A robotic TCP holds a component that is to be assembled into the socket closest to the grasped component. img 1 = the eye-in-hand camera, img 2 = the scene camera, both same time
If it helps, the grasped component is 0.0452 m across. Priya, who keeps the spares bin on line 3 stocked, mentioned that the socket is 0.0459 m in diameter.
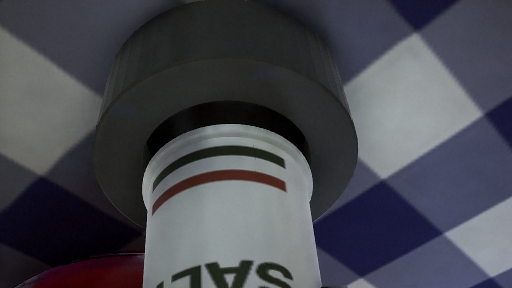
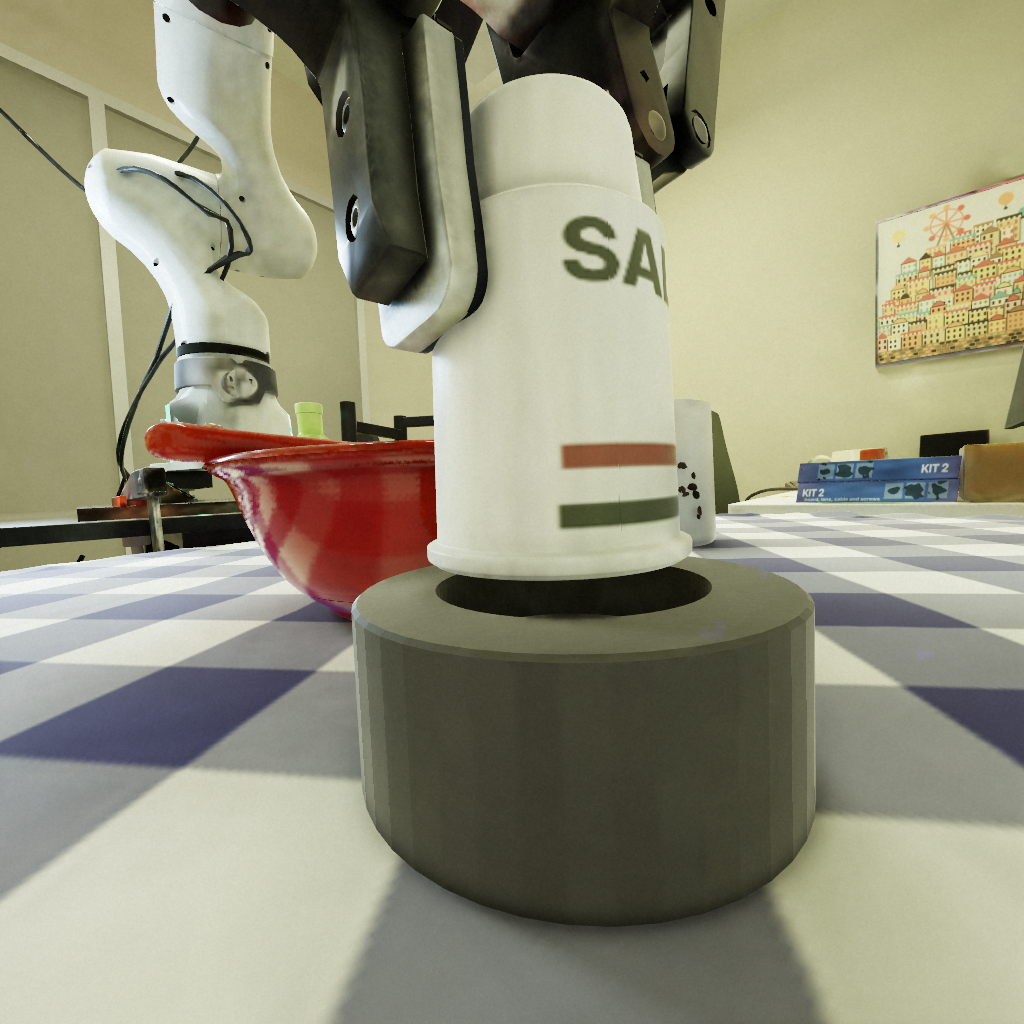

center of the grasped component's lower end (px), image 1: x=228, y=185
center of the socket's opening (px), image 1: x=227, y=167
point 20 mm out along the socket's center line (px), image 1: x=228, y=224
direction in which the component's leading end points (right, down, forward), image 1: [-0.07, -0.66, 0.75]
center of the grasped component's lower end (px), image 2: x=556, y=555
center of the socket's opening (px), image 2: x=568, y=580
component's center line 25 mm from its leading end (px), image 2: x=551, y=413
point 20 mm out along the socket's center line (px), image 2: x=564, y=465
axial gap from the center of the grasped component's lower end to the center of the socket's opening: 4 mm
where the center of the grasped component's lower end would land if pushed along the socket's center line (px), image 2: x=557, y=578
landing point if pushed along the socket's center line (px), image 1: x=227, y=174

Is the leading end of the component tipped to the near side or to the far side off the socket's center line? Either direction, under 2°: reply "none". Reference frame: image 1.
none

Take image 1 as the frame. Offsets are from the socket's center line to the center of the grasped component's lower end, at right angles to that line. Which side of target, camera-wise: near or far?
Far.

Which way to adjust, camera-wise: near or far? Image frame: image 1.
Near.
